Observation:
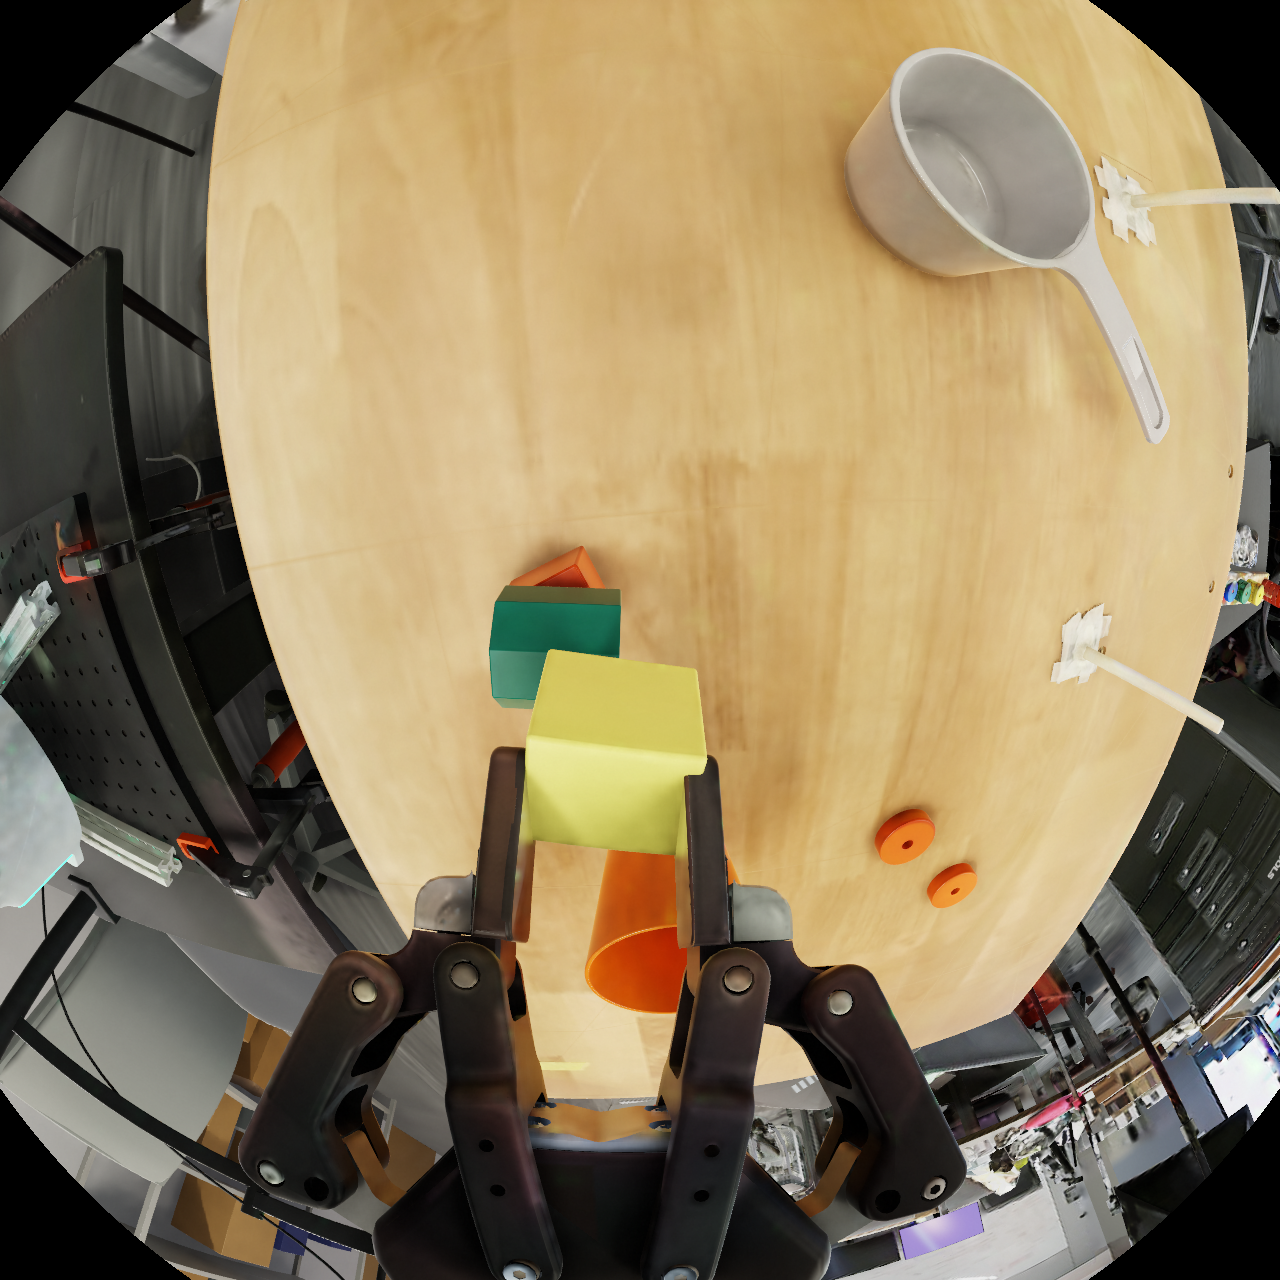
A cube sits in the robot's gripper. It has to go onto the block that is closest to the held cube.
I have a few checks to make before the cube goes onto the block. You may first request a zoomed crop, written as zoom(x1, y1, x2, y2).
zoom(350, 460, 830, 940)
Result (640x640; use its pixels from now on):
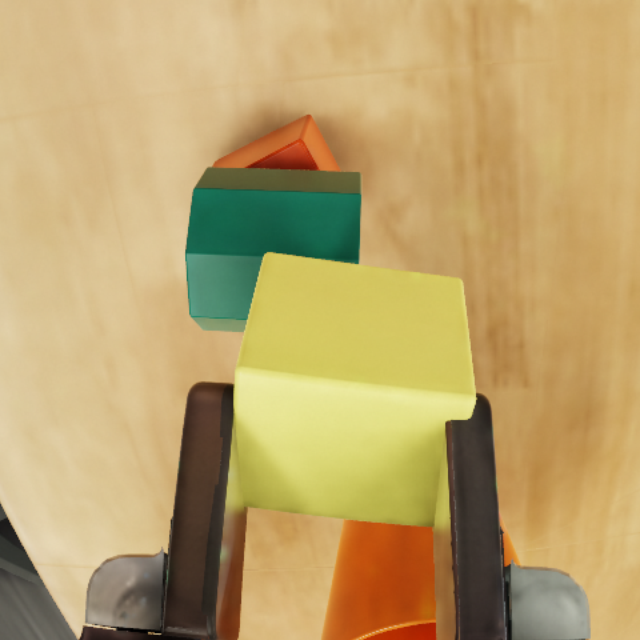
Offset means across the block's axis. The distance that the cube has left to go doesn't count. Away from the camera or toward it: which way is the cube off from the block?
toward
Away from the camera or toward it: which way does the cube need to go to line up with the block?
away
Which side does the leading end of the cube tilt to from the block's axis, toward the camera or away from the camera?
Toward
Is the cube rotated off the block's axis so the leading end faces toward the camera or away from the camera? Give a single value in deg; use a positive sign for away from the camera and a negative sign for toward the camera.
-2
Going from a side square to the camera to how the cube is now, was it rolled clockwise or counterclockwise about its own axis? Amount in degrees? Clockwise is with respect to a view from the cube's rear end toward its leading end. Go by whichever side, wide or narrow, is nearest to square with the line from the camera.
Clockwise, 6°
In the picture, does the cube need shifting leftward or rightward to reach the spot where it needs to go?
It needs shifting leftward.
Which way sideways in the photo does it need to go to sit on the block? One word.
left
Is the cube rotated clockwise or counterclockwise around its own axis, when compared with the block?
Clockwise
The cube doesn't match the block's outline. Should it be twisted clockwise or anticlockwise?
anticlockwise
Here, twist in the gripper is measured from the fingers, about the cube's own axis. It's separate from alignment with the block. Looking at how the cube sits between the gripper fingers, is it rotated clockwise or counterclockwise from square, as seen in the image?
Clockwise
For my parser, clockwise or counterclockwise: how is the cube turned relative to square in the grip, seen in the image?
clockwise
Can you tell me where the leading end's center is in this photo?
[352, 336]
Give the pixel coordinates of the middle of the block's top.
[271, 290]
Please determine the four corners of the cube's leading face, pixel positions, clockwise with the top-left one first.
[264, 248], [463, 275], [429, 411], [252, 389]
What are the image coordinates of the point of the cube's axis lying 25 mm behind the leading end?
[348, 427]
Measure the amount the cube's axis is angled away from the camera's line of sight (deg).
33°
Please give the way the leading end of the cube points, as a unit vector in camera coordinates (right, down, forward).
[-0.02, -0.43, 0.90]
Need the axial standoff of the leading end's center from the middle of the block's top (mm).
28.3 mm
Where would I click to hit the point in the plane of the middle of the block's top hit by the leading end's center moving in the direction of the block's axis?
[354, 267]
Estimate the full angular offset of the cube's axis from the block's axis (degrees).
2°
